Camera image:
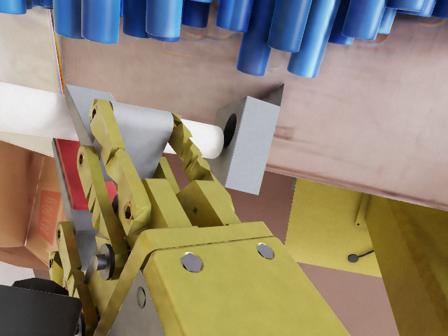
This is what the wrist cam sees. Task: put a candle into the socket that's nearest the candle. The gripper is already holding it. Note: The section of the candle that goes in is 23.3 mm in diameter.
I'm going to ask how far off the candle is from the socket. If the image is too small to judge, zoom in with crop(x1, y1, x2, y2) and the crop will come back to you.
crop(170, 100, 270, 200)
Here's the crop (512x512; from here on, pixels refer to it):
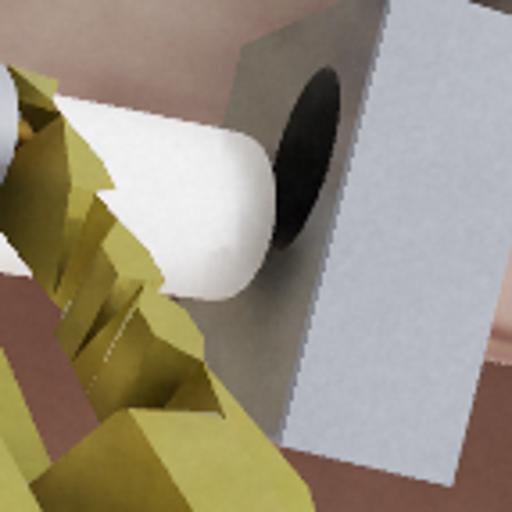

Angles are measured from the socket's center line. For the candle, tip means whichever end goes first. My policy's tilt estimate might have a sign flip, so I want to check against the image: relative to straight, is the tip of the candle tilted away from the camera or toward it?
The tip is tilted away from the camera.

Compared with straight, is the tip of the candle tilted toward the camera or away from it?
The tip is tilted 20° away from the camera.

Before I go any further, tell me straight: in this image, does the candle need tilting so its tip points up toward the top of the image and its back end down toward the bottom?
No

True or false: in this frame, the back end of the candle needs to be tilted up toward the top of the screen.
True

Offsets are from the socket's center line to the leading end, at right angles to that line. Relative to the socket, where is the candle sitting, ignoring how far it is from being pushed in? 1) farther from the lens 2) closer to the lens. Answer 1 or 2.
1
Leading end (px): (229, 217)
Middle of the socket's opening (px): (301, 158)
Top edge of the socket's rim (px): (328, 65)
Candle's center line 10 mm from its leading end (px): (169, 207)
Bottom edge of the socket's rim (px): (275, 250)
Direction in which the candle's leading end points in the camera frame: [0.80, 0.09, 0.59]
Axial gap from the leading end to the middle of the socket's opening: 6.5 mm
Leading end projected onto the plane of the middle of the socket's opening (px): (273, 229)
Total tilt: 20°
